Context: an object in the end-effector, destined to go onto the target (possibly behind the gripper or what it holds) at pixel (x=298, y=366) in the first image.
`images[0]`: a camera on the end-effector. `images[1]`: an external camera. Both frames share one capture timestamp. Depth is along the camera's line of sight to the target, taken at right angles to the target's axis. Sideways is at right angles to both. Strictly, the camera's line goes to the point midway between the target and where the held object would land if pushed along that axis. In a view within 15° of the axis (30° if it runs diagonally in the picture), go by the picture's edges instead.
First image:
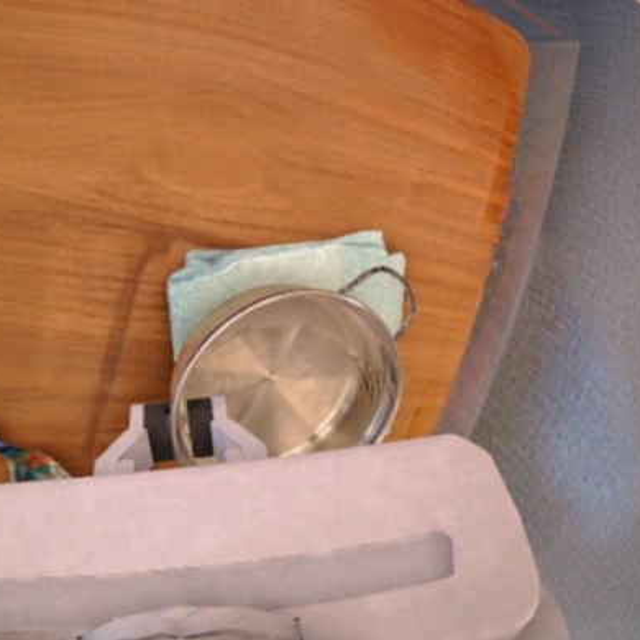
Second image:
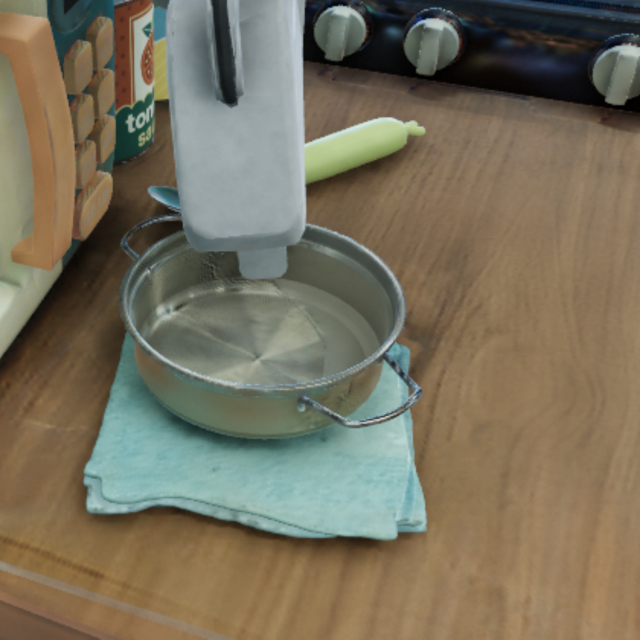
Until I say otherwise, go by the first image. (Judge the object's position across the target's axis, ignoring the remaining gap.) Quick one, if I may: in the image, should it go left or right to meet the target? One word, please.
right

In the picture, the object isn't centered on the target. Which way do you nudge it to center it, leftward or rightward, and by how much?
Rightward, 13.2 mm

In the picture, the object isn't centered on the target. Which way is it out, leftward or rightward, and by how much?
Leftward, 13.2 mm
